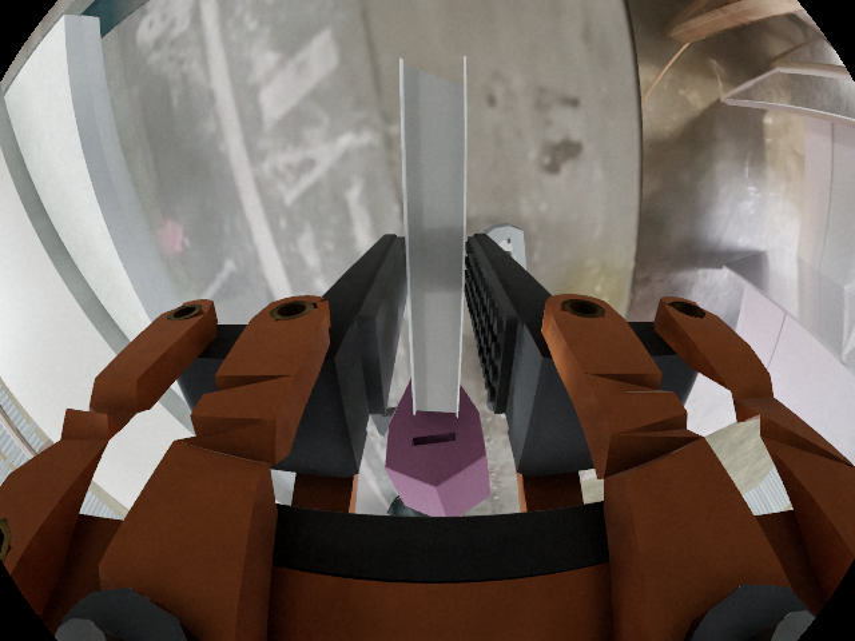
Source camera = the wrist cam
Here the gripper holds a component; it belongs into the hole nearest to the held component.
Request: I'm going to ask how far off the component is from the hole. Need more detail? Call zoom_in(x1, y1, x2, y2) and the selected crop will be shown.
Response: zoom_in(320, 270, 540, 490)
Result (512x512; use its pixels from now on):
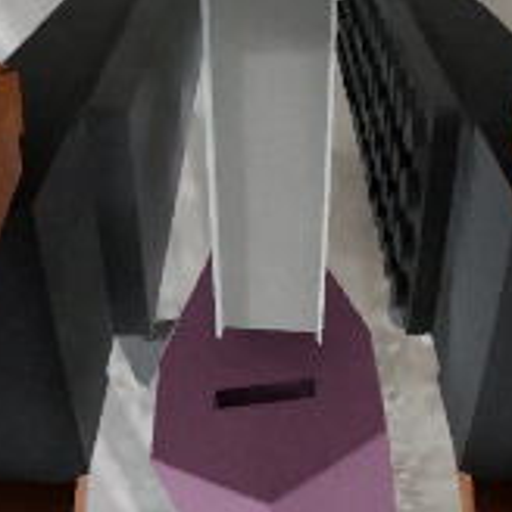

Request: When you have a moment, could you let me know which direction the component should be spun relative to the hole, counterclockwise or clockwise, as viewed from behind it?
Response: Counterclockwise

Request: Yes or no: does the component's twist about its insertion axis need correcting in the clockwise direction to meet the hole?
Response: No

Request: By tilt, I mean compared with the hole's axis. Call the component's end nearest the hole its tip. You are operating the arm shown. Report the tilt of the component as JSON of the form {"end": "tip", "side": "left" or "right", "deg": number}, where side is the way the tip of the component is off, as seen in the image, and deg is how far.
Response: {"end": "tip", "side": "left", "deg": 10}

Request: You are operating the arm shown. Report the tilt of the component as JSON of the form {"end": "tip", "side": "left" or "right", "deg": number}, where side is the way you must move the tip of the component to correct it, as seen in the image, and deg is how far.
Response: {"end": "tip", "side": "right", "deg": 10}

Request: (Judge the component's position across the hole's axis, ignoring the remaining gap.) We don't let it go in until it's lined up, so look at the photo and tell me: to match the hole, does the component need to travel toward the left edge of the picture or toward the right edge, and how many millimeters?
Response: Toward the left edge, 4.1 mm

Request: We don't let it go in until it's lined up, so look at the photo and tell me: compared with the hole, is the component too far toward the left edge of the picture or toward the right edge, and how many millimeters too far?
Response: Toward the right edge, 4.1 mm

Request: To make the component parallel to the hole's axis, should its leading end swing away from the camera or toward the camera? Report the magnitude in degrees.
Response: 1° away

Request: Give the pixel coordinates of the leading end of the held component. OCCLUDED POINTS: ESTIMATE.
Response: (269, 333)

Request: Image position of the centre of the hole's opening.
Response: (264, 393)

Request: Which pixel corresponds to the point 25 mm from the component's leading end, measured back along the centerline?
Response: (269, 229)

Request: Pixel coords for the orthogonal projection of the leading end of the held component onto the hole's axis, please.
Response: (249, 342)

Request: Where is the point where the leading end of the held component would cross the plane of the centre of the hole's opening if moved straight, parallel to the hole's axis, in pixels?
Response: (283, 384)

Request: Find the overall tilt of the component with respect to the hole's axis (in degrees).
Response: 10
